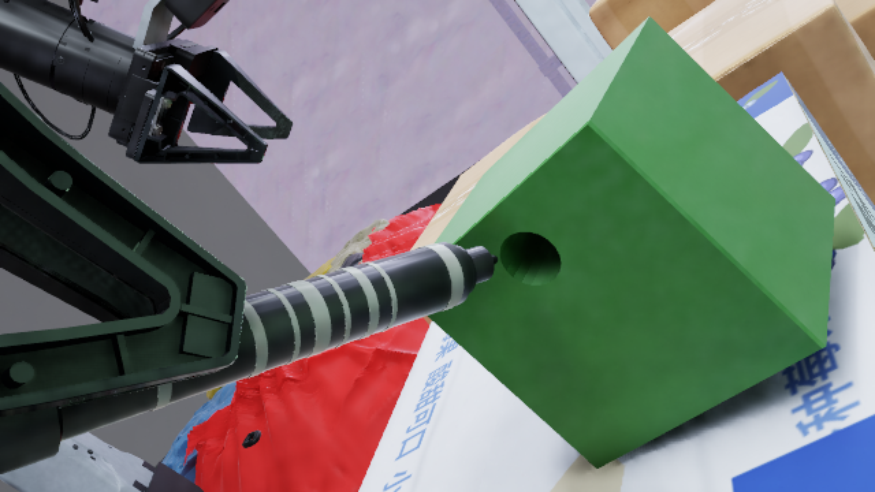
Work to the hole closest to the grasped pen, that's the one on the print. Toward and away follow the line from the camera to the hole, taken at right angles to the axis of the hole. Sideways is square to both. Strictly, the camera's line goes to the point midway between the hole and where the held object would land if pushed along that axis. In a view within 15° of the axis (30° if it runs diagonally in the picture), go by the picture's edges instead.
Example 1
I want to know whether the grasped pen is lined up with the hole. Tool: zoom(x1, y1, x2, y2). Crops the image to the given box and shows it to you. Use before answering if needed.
zoom(270, 122, 640, 492)
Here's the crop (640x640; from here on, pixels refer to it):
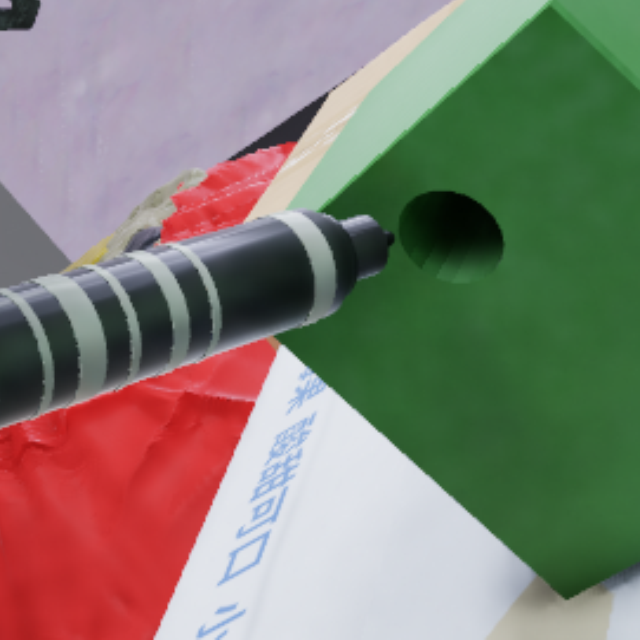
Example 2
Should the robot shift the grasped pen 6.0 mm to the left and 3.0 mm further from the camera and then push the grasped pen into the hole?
No. That move goes the wrong way. Swing the grasped pen's tail end 29° to the right, pivoting on its leading end. Shift the grasped pen 6.0 mm to the right and 3.0 mm further from the camera. Then slide it straight in.
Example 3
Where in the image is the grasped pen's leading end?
(392, 236)
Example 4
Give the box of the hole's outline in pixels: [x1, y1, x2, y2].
[398, 190, 503, 282]
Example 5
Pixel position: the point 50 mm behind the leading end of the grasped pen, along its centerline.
(26, 350)
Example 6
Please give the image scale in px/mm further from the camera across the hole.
6.6
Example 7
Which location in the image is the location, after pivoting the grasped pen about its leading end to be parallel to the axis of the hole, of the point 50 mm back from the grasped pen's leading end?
(216, 532)
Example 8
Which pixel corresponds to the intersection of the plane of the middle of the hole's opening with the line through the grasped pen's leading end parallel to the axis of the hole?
(417, 195)
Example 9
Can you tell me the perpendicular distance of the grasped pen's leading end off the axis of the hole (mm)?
6.7 mm
